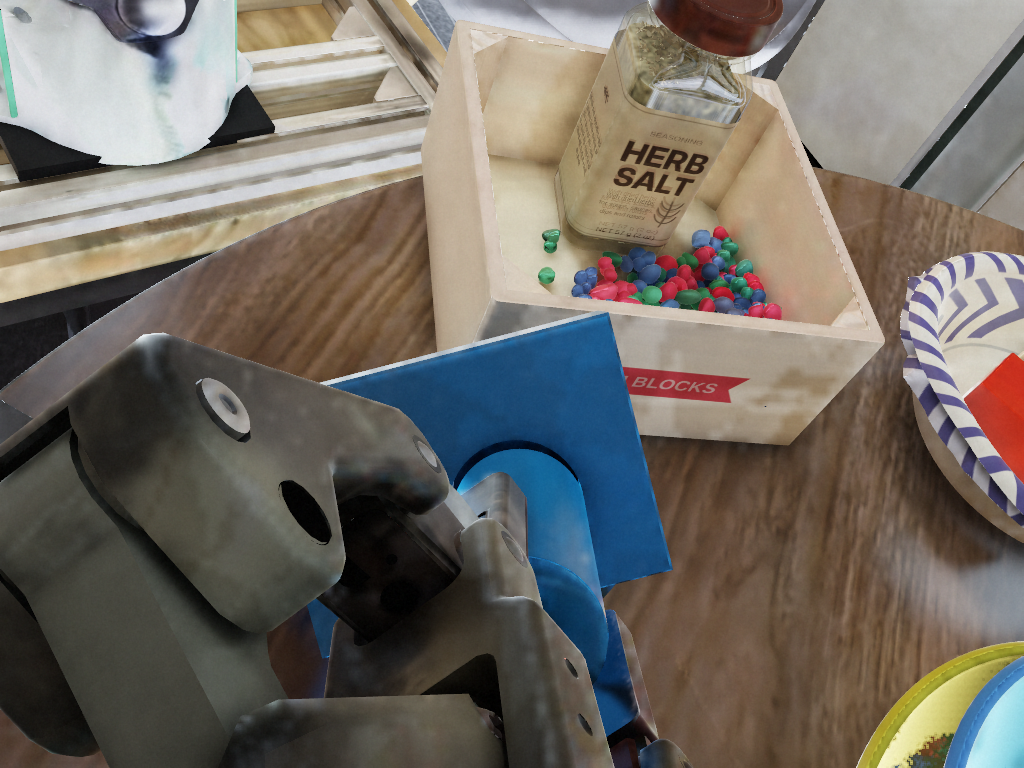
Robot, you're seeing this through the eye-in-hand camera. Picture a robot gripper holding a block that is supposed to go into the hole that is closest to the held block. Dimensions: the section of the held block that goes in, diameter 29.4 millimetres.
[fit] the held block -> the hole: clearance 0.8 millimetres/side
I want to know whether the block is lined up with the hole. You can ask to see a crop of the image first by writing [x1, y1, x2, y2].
[390, 320, 670, 600]
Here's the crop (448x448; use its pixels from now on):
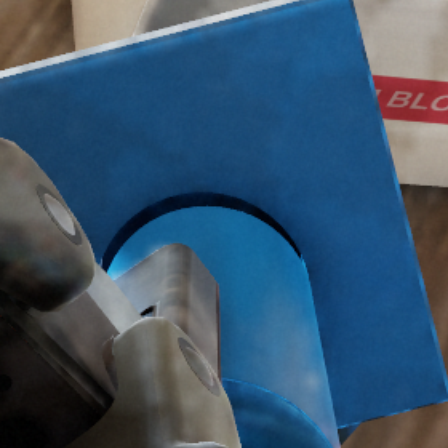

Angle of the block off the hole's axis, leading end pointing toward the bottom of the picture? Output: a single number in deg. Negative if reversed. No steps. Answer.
-8

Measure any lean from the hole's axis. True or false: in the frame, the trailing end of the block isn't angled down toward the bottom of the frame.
False
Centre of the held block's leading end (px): [206, 306]
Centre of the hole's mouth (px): [202, 299]
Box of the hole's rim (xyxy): [93, 192, 310, 406]
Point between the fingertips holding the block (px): [210, 420]
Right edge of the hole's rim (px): [311, 299]
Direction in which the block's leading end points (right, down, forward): [0.01, -0.22, 0.97]
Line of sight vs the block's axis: 20°
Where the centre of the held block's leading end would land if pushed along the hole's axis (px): [206, 299]
